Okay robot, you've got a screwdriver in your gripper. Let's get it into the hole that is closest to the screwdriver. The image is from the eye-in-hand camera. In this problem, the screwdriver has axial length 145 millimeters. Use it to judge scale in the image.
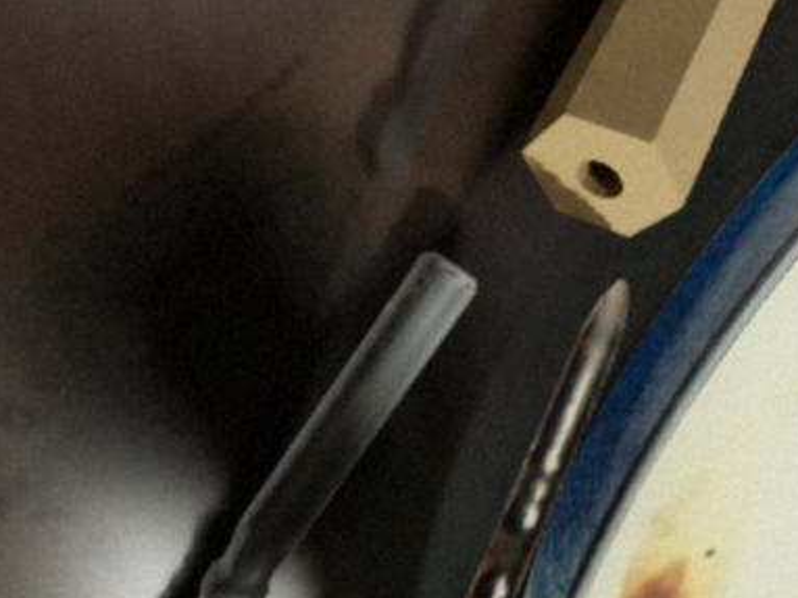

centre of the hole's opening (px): (599,179)
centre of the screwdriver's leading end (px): (623,283)
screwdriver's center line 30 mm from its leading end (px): (509,545)
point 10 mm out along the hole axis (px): (558,260)
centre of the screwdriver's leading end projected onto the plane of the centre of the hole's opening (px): (636,254)
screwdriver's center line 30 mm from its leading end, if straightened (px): (504,543)

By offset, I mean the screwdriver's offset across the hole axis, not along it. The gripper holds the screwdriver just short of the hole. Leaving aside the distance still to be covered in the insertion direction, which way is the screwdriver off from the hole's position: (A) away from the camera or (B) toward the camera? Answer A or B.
A

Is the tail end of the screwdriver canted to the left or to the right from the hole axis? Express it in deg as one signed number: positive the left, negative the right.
-1
